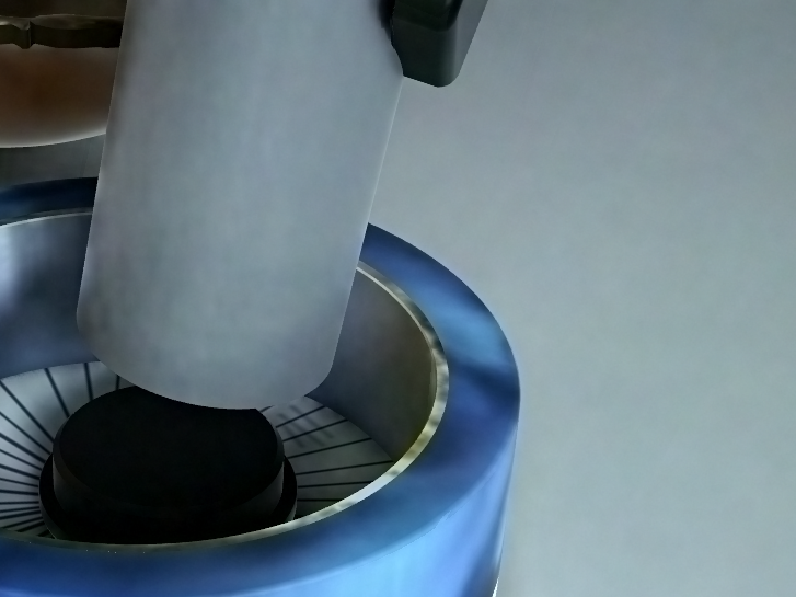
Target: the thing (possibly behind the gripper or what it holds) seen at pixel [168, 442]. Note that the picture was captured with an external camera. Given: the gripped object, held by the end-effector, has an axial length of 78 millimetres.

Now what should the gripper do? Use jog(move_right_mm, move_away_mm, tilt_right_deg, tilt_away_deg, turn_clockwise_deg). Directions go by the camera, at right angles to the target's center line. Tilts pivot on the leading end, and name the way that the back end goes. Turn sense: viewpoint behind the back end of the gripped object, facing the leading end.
jog(-4.4, 5.4, -9, 1, 0)
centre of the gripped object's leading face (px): [205, 332]
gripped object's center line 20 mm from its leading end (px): [235, 187]
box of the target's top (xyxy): [51, 378, 285, 512]
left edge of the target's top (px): [51, 440]
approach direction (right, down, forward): [-0.03, 0.80, 0.60]
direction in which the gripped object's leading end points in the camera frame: [-0.19, 0.78, 0.60]
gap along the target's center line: 20 mm
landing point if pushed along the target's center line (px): [203, 467]
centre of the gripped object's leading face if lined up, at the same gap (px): [170, 308]
